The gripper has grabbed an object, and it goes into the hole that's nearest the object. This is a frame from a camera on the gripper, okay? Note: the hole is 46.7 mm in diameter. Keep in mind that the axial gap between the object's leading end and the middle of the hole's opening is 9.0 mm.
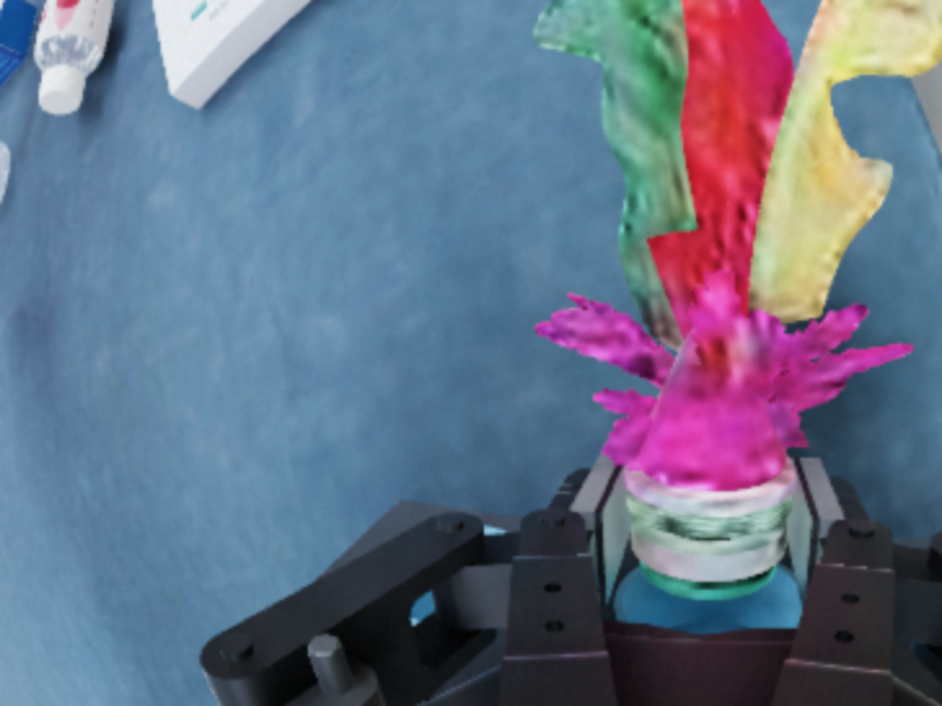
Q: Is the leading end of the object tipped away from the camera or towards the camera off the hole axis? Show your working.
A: Leading end at [707, 564]
50 mm back along its center line: [713, 373]
If it were straight, that would be at [713, 377]
The difference has a component of 4.3 px away from the camera
At about 1.24 px/mm, that's 4.3 / 1.24 = 3.5 mm
Its back end leans asin(3.5 / 50) = 4° that way, so its leading end points towards the camera
So: Towards
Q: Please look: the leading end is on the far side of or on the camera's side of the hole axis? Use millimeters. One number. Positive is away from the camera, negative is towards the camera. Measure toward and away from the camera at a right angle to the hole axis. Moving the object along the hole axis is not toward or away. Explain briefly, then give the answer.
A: Leading end at [707, 564], hole at [714, 600]
Gap along the axis ≈ 9.0 mm
Pushed straight in, it lands at [707, 592]
Its miss has a component of 7.9 px away from the camera
Scale that way ≈ 2.25 px/mm
Offset = 7.9 / 2.25 = 3.5 mm
So: 3.5
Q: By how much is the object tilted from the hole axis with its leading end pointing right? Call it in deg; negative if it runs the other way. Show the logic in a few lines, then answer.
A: Leading end at [707, 564]
50 mm back along its center line: [713, 373]
If it were straight, that would be at [713, 377]
The difference has a component of 0.6 px left
At about 4.4 px/mm, that's 0.6 / 4.4 = 0.1 mm
Its back end leans asin(0.1 / 50) = 0° that way
So: 0
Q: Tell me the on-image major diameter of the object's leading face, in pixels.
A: 136 px
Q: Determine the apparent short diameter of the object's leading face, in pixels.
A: 67 px
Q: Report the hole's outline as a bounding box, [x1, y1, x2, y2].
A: [623, 552, 805, 660]
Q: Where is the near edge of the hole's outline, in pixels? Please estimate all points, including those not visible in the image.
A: [713, 660]
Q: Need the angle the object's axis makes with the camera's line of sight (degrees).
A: 60°
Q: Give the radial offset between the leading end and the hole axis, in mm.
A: 4.1 mm
